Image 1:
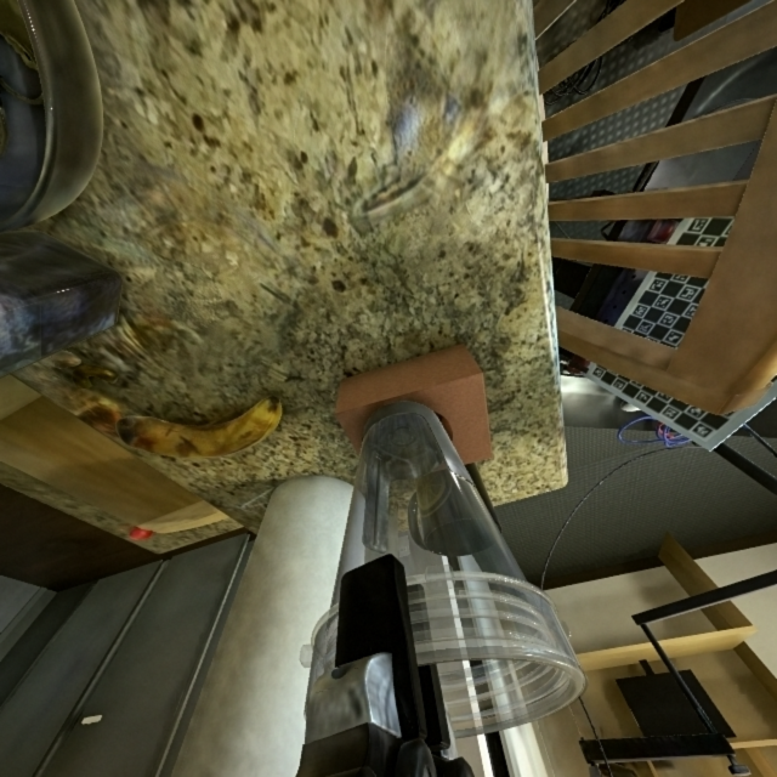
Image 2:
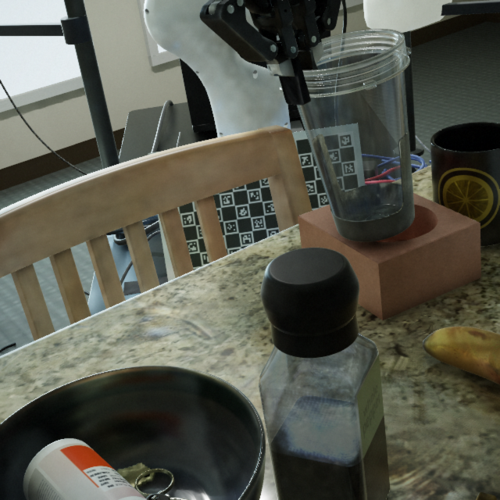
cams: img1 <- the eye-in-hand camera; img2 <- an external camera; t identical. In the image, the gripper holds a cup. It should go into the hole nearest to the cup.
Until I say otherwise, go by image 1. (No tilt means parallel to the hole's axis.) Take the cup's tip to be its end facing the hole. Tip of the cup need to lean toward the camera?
Yes
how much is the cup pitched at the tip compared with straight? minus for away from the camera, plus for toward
-6°
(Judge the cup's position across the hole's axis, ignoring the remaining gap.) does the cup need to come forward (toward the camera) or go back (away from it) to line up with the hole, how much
back, 19.0 mm
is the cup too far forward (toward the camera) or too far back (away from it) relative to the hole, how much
too far forward, 19.0 mm
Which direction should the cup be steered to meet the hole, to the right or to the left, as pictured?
It should be steered to the right.
